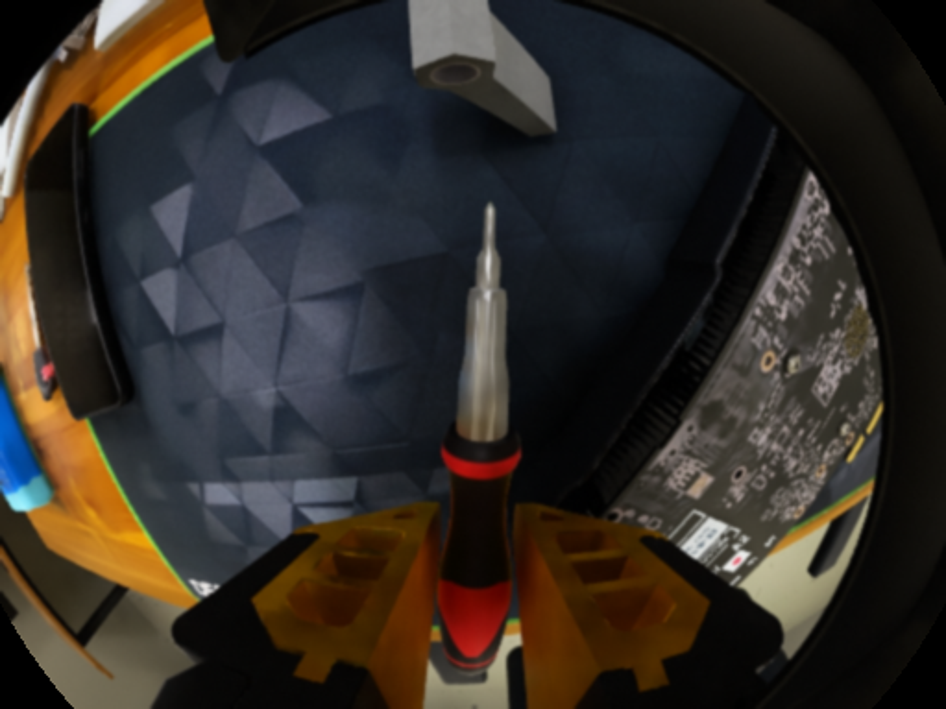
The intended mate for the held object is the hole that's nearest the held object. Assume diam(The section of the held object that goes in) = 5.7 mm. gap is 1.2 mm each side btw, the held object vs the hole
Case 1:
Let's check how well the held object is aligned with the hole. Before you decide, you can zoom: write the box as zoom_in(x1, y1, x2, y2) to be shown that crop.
zoom_in(310, 0, 690, 380)
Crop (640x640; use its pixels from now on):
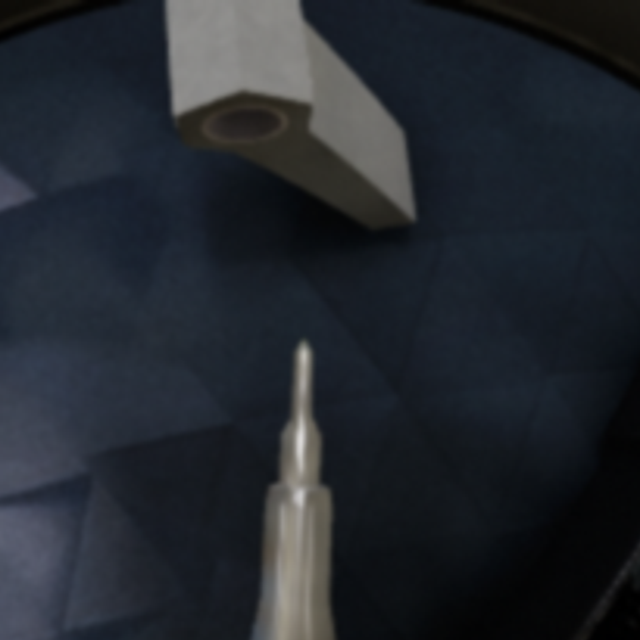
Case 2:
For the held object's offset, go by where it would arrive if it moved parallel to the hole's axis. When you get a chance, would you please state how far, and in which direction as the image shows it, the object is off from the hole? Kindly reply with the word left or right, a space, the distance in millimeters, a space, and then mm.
right 3.9 mm
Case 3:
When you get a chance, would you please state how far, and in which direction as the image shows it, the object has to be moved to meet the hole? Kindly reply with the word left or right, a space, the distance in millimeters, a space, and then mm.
left 3.9 mm
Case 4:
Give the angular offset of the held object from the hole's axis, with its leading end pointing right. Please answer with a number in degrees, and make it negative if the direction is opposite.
7
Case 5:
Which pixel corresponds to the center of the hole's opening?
[244, 125]
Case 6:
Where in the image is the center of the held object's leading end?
[304, 339]
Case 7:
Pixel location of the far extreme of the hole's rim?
[247, 140]
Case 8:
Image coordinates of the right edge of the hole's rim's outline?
[282, 121]
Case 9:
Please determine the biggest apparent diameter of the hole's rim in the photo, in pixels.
76 px
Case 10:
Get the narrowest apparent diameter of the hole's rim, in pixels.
31 px
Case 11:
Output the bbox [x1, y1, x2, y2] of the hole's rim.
[206, 108, 282, 140]
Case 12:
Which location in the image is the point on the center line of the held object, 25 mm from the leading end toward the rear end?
[295, 579]
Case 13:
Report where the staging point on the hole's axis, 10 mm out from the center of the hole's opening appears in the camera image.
[252, 204]
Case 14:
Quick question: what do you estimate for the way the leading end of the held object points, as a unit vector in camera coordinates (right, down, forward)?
[0.03, -0.96, -0.27]
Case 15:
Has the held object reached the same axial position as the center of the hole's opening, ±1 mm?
No
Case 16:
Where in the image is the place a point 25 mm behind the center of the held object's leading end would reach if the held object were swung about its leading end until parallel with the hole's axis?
[323, 577]
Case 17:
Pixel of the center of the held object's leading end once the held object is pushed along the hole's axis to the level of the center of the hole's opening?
[280, 114]
